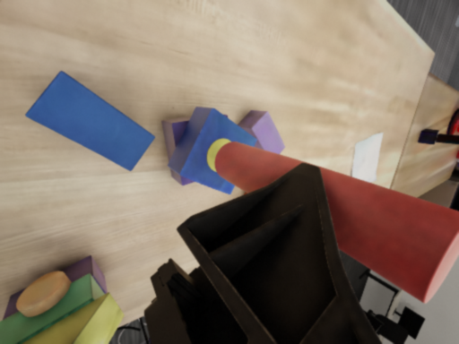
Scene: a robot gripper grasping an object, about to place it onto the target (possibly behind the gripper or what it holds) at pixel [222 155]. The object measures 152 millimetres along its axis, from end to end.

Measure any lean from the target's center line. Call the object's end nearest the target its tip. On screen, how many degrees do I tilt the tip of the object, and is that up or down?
2°, down
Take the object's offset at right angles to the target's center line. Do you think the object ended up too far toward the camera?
Yes
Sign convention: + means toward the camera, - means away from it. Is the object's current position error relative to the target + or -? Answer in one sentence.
The error is +.
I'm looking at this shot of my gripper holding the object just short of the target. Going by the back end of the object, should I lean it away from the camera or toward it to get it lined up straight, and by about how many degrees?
Away from the camera, 3°
